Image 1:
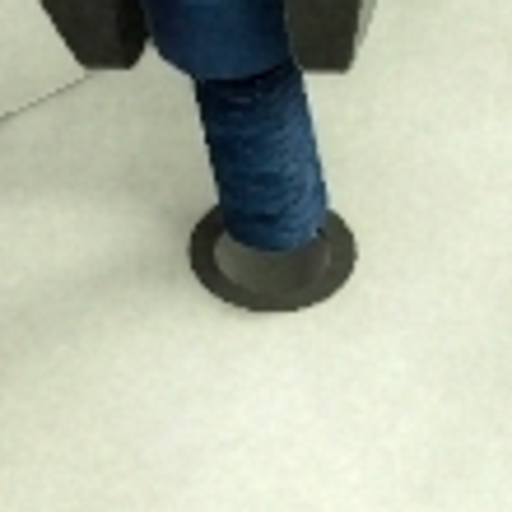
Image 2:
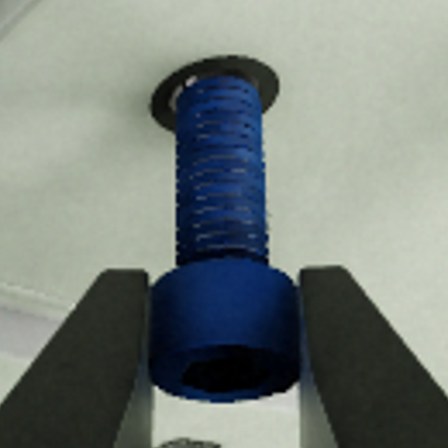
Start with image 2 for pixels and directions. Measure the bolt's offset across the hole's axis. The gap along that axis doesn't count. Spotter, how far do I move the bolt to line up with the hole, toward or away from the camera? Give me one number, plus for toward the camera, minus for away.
-1.8 mm
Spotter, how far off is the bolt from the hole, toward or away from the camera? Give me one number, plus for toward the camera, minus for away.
+1.8 mm
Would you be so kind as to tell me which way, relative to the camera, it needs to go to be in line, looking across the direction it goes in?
Away from the camera
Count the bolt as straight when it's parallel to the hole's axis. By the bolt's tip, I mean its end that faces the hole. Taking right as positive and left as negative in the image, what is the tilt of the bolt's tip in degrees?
10°
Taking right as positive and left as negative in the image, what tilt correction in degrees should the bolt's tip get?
-10°
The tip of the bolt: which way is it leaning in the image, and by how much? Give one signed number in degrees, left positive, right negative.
-10°
